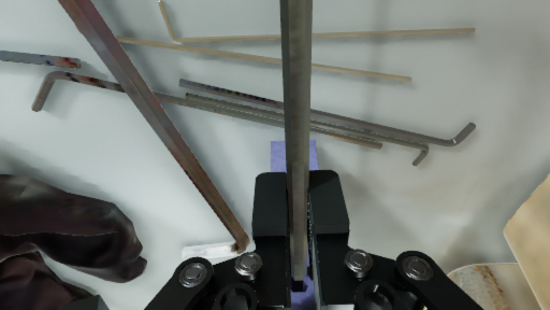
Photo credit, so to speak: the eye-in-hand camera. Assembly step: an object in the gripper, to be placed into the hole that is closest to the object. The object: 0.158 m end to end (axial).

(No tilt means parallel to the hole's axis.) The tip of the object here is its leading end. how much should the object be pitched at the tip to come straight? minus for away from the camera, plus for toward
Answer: -7°
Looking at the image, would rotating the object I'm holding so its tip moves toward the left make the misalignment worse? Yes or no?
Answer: No
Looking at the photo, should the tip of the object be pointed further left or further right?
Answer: It should be pointed further left.
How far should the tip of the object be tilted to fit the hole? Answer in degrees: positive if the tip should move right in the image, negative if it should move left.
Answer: -2°
